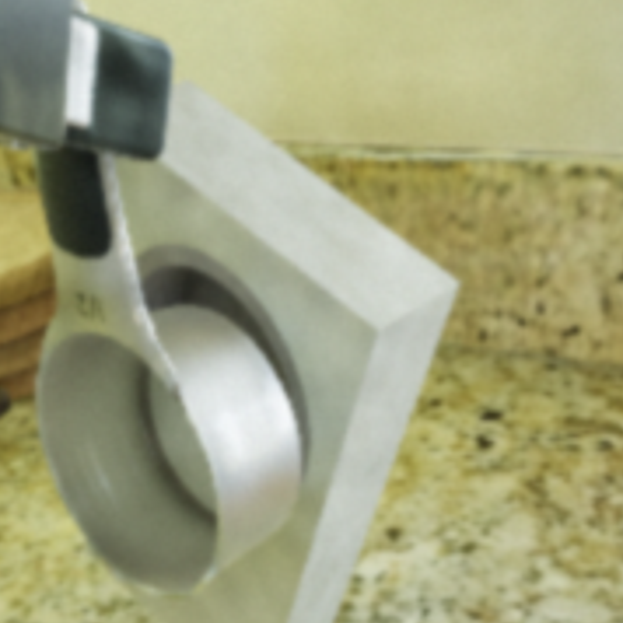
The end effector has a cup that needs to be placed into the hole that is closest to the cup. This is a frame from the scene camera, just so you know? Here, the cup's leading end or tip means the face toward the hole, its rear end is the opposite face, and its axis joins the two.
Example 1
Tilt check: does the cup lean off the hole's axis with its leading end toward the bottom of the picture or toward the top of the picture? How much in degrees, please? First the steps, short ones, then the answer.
Leading end at [217, 427]
30 mm back along its center line: [136, 464]
If it were straight, that would be at [137, 474]
The difference has a component of 8.8 px toward the top of the picture
At about 3.95 px/mm, that's 8.8 / 3.95 = 2.2 mm
Its rear end leans asin(2.2 / 30) = 4° that way, so its leading end points toward the bottom of the picture
Final answer: 4° down

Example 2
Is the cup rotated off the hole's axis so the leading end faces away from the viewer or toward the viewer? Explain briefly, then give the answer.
If it were straight, the cup would be seen about 55° from end-on
It's seen about 52° from end-on
Its rear end leans 55 - 52 = 3° toward the viewer, so its leading end points away from the viewer
Final answer: Away

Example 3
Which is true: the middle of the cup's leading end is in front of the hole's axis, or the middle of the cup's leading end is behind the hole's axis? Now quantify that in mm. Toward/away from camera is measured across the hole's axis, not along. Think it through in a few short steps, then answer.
Leading end at [217, 427], hole at [208, 389]
Gap along the axis ≈ 16.6 mm
Pushed straight in, it lands at [258, 403]
Its miss has a component of 37.8 px toward the viewer
Scale that way ≈ 2.04 px/mm
Offset = 37.8 / 2.04 = 18.5 mm
Final answer: 18.5 mm in front

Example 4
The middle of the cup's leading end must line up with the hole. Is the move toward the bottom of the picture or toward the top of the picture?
Up

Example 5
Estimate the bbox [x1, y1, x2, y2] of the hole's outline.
[128, 265, 295, 498]

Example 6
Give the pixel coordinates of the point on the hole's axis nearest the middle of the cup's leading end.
[167, 411]
